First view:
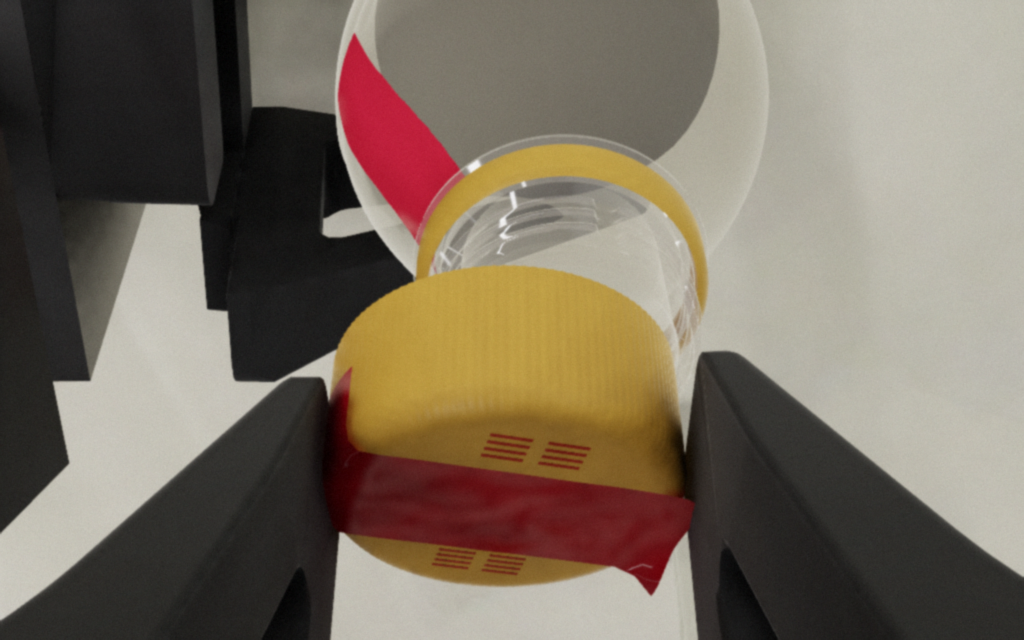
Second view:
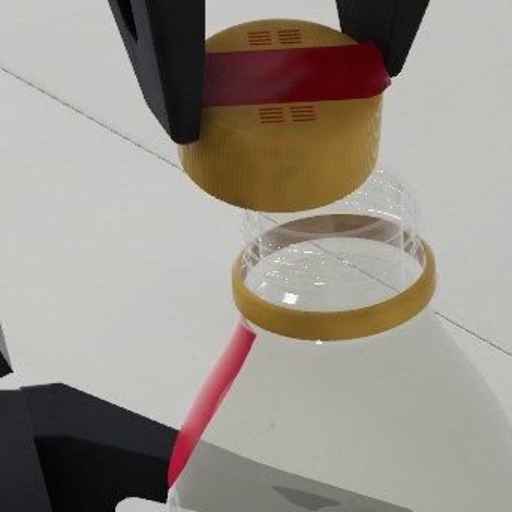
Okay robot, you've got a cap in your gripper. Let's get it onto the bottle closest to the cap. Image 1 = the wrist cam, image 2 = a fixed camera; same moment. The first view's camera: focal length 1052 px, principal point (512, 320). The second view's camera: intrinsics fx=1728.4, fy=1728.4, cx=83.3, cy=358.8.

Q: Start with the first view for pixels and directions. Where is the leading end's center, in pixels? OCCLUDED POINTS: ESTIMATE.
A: (504, 382)
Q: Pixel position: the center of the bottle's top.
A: (565, 363)
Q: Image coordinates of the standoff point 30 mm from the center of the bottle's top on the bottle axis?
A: (576, 616)
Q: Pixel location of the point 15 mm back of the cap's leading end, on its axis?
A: (505, 534)
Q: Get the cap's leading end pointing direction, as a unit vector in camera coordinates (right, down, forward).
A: [-0.01, -0.76, 0.65]
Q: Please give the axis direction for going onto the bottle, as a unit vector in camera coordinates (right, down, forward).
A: [0.02, -0.58, 0.81]
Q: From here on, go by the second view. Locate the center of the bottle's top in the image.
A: (328, 194)
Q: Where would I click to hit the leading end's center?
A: (277, 144)
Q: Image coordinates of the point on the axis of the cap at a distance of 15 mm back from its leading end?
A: (281, 63)
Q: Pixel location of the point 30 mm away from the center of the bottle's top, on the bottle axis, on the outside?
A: (315, 7)
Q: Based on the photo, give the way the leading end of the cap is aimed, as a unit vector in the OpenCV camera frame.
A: [0.05, 0.67, 0.74]
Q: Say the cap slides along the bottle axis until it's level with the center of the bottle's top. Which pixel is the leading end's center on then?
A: (281, 192)
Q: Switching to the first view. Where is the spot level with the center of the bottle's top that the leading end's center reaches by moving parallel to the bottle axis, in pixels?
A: (505, 327)
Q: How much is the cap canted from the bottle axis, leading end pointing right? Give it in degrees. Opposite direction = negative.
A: -1
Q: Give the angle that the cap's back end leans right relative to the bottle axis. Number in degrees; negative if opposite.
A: +1
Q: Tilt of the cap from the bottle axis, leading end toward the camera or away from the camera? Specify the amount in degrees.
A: Toward, 14°
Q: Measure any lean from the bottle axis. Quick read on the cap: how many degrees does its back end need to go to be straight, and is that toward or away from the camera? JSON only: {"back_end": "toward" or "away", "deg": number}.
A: {"back_end": "toward", "deg": 14}
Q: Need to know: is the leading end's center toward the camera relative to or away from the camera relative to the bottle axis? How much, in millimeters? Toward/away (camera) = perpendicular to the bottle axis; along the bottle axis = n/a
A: Toward, 4.3 mm
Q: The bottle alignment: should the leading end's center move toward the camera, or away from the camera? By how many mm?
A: Away, 4.3 mm
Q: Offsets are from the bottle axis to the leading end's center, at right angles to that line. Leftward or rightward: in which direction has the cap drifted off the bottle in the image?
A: Leftward
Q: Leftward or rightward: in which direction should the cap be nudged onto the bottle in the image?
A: Rightward
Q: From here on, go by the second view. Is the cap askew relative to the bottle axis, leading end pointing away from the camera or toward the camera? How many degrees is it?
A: Away, 13°
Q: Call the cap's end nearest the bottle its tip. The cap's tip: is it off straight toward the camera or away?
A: Away, by 13°.
